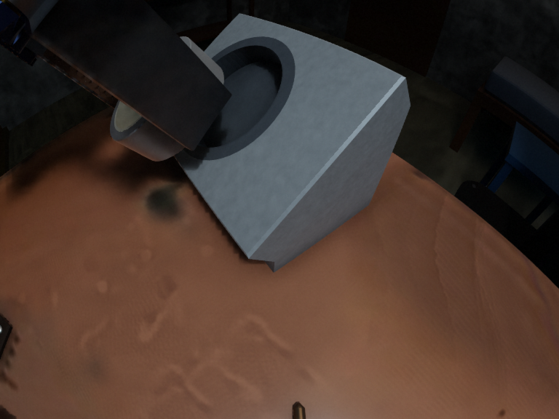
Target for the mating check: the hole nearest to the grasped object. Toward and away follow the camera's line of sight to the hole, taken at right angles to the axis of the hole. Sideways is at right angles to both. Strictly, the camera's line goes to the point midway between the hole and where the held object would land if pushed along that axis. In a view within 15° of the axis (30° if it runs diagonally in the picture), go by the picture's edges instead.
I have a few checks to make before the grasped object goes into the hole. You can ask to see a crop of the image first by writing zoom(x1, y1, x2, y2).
zoom(80, 50, 370, 340)
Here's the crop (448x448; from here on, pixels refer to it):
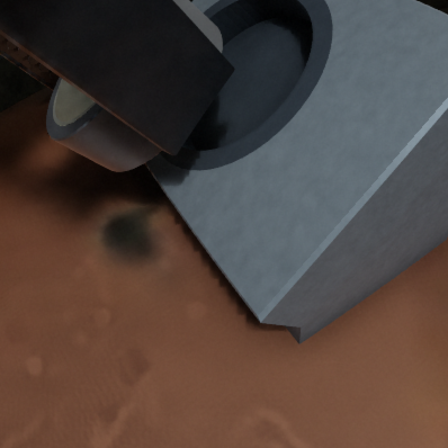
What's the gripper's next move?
Swing the grasped object's back end 3 degrees toward the bottom of the picture and 5 degrees to the near side, pivoting on its leading end. Move the grasped object 16 mm toward the top of the picture and 10 mm to the near side. Then push it straight in.
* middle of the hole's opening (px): (228, 64)
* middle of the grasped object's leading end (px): (154, 91)
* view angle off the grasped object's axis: 63 degrees
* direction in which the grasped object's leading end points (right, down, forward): [0.49, 0.30, 0.82]
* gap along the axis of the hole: 7 mm
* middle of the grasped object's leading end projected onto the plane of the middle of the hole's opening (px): (172, 103)
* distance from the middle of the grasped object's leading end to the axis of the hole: 19 mm
